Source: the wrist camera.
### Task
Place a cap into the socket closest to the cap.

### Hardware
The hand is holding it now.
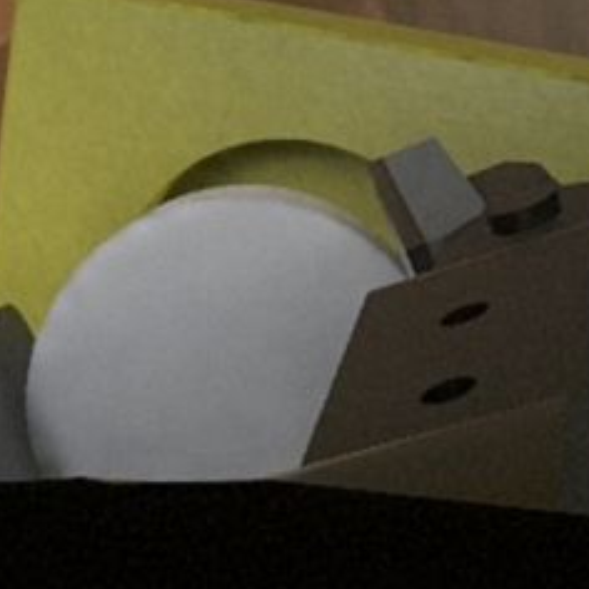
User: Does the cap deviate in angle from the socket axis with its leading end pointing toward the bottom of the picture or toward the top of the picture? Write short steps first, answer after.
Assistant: Leading end at (248,374)
10 mm back along its center line: (242,393)
If it were straight, that would be at (227,407)
The difference has a component of 14.2 px toward the top of the picture
At about 10.58 px/mm, that's 14.2 / 10.58 = 1.3 mm
Its rear end leans asin(1.3 / 10) = 7° that way, so its leading end points toward the bottom of the picture
Final answer: down
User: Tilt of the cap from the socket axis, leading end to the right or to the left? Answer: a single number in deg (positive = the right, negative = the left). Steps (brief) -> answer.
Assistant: Leading end at (248,374)
10 mm back along its center line: (242,393)
If it were straight, that would be at (227,407)
The difference has a component of 15.2 px to the right
At about 10.91 px/mm, that's 15.2 / 10.91 = 1.4 mm
Its rear end leans asin(1.4 / 10) = 8° that way, so its leading end points to the left
Final answer: -8
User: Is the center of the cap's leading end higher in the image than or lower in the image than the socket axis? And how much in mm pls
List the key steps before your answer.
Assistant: Leading end at (248,374), socket at (287,318)
Gap along the axis ≈ 35.5 mm
Pushed straight in, it lands at (307,286)
Its miss has a component of 33.1 px toward the top of the picture
Scale that way ≈ 8.23 px/mm
Offset = 33.1 / 8.23 = 4.0 mm
Final answer: higher, 4.0 mm
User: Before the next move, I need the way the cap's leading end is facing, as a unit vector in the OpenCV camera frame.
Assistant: [0.07, -0.11, 0.99]
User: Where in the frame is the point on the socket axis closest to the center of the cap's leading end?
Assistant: (225,412)
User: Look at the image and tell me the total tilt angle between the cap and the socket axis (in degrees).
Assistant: 11 deg
